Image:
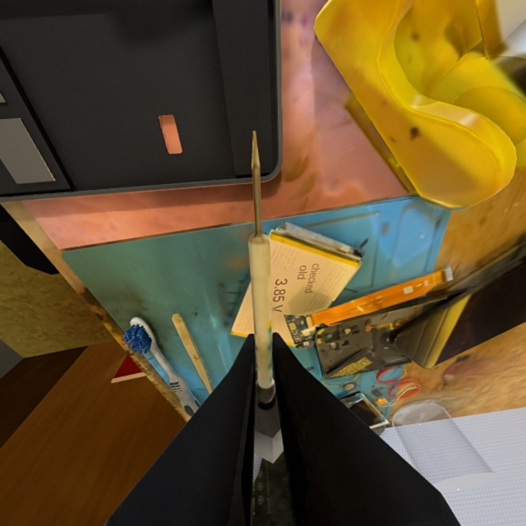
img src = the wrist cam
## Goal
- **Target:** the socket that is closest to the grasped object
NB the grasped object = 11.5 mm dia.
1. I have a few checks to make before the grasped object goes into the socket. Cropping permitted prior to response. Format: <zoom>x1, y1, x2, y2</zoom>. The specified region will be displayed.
<zoom>160, 340, 330, 510</zoom>
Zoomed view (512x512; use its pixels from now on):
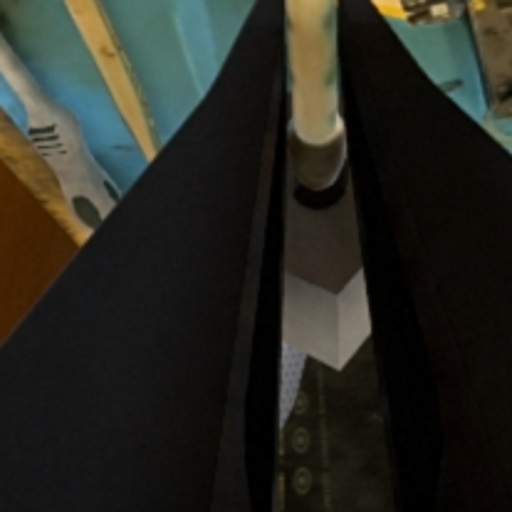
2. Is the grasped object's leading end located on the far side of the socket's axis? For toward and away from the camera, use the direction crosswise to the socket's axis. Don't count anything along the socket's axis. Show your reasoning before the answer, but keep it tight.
Leading end at [317, 165], socket at [317, 172]
Gap along the axis ≈ 25.6 mm
Pushed straight in, it lands at [320, 225]
Its miss has a component of 52.7 px towards the camera
Scale that way ≈ 5.02 px/mm
Offset = 52.7 / 5.02 = 10.5 mm
=> No
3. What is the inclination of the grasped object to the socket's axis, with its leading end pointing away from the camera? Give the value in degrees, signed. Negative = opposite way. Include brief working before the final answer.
Leading end at [317, 165]
30 mm back along its center line: [312, 62]
If it were straight, that would be at [312, 75]
The difference has a component of 12.3 px away from the camera
At about 5.46 px/mm, that's 12.3 / 5.46 = 2.3 mm
Its back end leans asin(2.3 / 30) = 4° that way, so its leading end points towards the camera
=> -4
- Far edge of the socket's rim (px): [315, 138]
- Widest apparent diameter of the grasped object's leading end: 52 px
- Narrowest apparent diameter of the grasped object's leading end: 48 px
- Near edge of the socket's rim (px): [319, 210]
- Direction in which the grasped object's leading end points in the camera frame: [0.03, 0.90, 0.43]
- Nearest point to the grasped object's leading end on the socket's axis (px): [314, 111]
